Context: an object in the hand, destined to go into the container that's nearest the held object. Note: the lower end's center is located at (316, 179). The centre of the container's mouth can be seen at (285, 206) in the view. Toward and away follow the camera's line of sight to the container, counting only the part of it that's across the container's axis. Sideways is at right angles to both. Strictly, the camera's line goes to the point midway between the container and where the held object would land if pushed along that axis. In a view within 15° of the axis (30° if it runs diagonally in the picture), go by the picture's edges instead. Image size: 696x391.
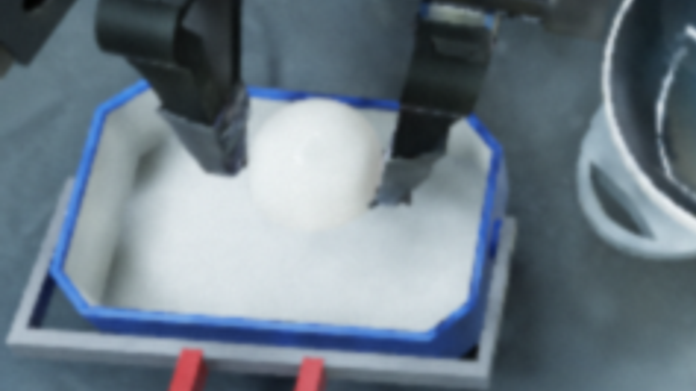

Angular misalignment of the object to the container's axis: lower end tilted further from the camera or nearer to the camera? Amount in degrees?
Nearer, 12°

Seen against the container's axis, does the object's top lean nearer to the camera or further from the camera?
Further

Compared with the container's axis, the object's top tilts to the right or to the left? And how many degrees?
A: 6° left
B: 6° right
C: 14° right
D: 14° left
C

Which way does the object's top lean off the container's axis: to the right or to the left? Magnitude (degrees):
Right, 14°

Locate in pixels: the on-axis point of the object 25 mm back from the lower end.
(315, 129)

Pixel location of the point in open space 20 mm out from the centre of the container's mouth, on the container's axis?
(273, 185)

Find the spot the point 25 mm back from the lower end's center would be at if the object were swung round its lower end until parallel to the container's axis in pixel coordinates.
(302, 151)

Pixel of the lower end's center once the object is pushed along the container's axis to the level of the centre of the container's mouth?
(323, 193)

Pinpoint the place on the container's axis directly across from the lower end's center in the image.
(277, 193)
